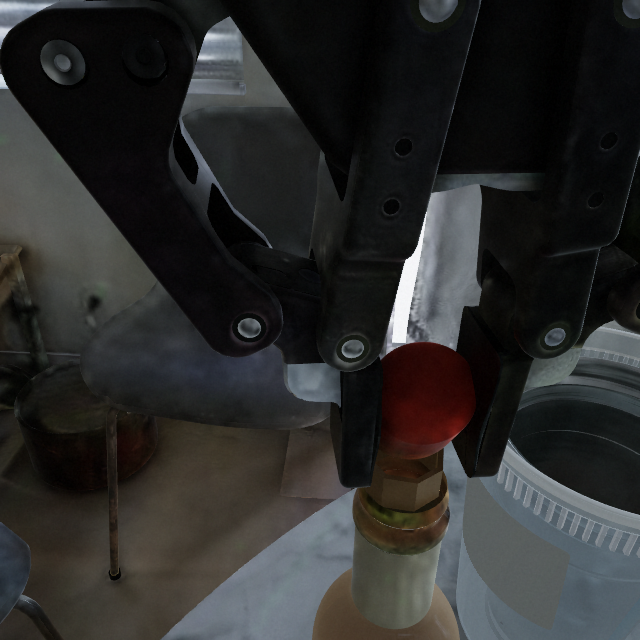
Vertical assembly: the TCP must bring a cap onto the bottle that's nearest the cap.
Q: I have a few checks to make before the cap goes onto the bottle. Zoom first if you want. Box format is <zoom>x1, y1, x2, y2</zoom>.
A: <zoom>310, 310, 510, 510</zoom>
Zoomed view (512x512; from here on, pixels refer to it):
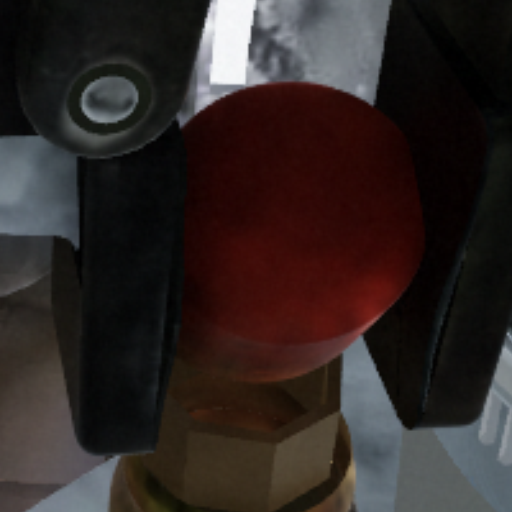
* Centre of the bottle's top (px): (240, 363)
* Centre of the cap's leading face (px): (256, 254)
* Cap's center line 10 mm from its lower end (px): (277, 218)
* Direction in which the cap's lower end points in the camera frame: [-0.05, 0.46, 0.89]
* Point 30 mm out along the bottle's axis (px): (269, 115)
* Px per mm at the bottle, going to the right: 10.2
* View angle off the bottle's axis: 46 deg
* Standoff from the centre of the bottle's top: 13.1 mm
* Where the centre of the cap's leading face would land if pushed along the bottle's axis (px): (244, 356)
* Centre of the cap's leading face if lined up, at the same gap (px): (252, 261)

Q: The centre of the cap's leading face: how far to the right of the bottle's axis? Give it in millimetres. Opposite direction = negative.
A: 0.3

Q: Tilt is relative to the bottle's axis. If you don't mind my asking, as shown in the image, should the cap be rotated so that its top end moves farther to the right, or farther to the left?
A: Its top end should move 8° farther to the left.

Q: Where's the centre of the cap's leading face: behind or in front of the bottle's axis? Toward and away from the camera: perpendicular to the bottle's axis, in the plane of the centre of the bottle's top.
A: Behind

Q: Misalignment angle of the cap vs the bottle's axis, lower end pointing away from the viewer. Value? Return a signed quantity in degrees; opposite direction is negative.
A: 30

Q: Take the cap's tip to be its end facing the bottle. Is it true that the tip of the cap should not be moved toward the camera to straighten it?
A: No
